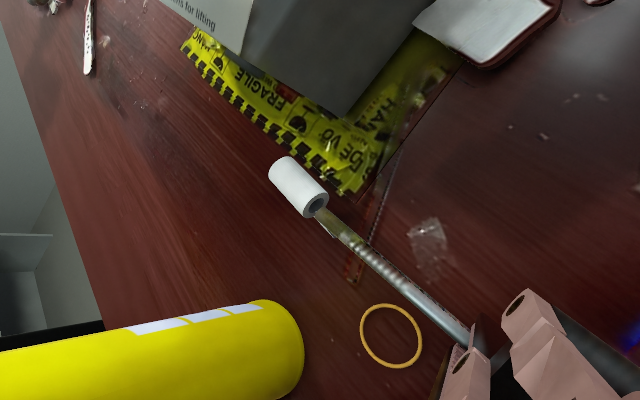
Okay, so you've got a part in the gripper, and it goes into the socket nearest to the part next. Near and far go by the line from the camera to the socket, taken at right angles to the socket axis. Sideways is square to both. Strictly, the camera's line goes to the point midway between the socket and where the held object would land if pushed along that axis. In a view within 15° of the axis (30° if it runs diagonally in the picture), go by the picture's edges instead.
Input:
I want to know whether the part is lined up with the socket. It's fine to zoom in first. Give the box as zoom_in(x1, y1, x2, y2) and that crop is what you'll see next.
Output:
zoom_in(280, 170, 380, 270)
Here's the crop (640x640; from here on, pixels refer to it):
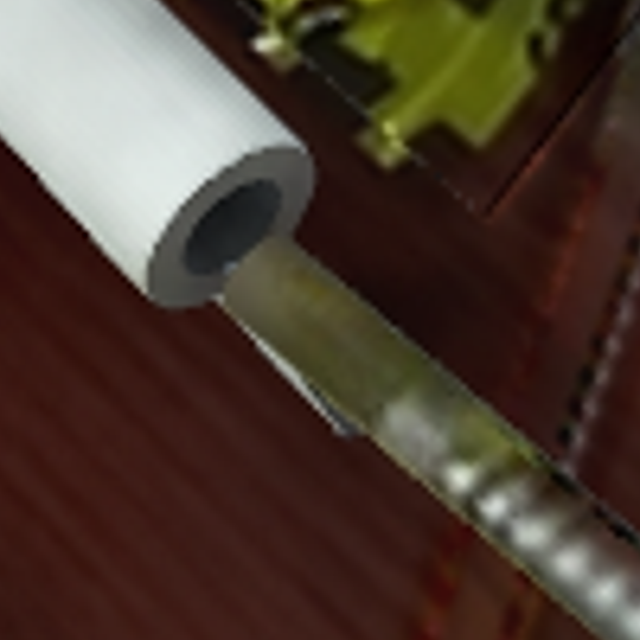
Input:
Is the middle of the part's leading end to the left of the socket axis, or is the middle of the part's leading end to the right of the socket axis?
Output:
left
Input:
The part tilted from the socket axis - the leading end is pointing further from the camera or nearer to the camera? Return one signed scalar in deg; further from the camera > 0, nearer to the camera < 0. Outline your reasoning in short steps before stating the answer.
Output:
If it were straight, the part would be seen about 63° from end-on
It's seen about 68° from end-on
Its rear end leans 68 - 63 = 5° further from the camera, so its leading end points nearer to the camera
=> -5
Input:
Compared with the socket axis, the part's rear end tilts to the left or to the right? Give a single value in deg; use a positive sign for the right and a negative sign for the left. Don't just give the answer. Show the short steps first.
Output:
Leading end at (254, 272)
30 mm back along its center line: (552, 524)
If it were straight, that would be at (516, 549)
The difference has a component of 43.4 px to the right
At about 14.11 px/mm, that's 43.4 / 14.11 = 3.1 mm
Its rear end leans asin(3.1 / 30) = 6° that way, so its leading end points to the left
=> 6
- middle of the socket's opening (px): (232, 228)
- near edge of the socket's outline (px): (211, 206)
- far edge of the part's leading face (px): (266, 285)
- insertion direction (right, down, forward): [-0.61, -0.63, 0.48]
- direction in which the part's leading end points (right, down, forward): [-0.71, -0.59, 0.39]
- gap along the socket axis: 4.0 mm
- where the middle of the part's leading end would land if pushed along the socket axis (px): (223, 238)
